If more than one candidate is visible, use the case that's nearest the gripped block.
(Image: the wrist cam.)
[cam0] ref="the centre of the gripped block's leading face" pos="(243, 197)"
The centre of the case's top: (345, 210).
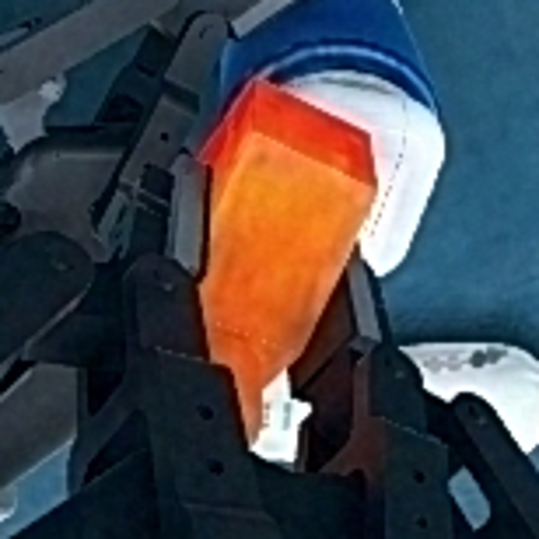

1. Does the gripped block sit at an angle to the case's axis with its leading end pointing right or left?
Right

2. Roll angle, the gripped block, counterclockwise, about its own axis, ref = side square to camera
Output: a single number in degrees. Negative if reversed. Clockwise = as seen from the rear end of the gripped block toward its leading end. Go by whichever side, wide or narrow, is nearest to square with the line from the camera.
-28

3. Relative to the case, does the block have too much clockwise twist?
Yes.

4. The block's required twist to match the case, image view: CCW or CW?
CCW

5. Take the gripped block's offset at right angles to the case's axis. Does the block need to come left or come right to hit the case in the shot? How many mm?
Right, 23.3 mm

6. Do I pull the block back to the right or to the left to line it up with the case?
right

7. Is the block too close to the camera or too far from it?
Too close

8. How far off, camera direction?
10.6 mm too close to the camera.

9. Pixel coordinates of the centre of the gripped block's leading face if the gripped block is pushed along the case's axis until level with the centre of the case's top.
(243, 187)

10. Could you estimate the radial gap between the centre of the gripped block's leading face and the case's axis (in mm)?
25.6 mm
